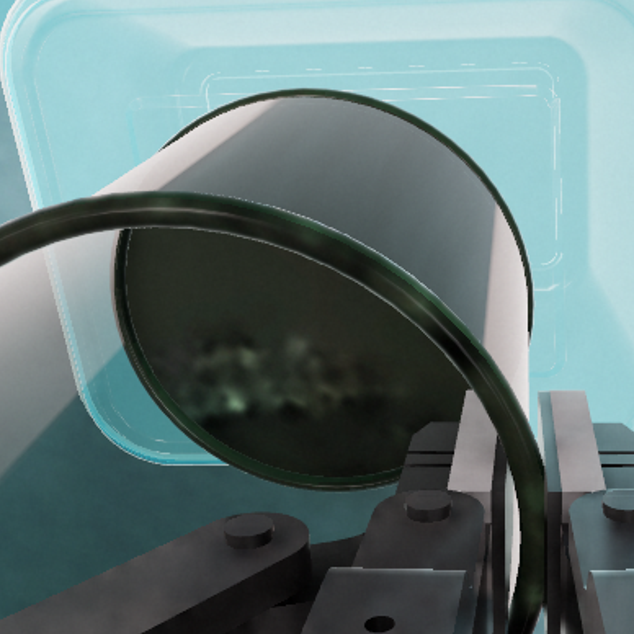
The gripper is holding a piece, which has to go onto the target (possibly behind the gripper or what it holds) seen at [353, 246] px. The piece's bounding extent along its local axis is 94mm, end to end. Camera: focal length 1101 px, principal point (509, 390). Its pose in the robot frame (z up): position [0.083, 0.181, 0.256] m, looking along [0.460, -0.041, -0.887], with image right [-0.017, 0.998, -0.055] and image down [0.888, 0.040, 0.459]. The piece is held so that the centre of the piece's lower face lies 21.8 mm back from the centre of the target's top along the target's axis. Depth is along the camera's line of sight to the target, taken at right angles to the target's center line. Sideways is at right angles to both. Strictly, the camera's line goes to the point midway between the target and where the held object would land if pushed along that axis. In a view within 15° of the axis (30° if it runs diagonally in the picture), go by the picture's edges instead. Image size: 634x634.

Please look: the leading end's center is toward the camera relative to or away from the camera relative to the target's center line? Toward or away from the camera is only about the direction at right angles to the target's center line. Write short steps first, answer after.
Leading end at (324, 301), target at (353, 246)
Gap along the axis ≈ 21.8 mm
Pushed straight on, it lands at (344, 263)
Its miss has a component of 18.8 px away from the camera
Scale that way ≈ 4.17 px/mm
Offset = 18.8 / 4.17 = 4.5 mm
Answer: Away
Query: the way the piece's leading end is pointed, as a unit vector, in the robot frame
[0.06, -0.03, -1.00]
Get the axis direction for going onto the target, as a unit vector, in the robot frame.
[0.00, 0.00, -1.00]
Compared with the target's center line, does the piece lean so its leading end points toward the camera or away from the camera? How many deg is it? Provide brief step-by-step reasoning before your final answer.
If it were straight, the piece would be seen about 26° from end-on
It's seen about 22° from end-on
Its back end leans 26 - 22 = 4° toward the camera, so its leading end points away from the camera
Answer: Away, 4°
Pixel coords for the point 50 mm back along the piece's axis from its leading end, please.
(271, 402)
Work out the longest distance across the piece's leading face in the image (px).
426 px
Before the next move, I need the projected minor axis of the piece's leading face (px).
388 px
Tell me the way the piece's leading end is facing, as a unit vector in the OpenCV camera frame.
[0.02, -0.40, 0.92]
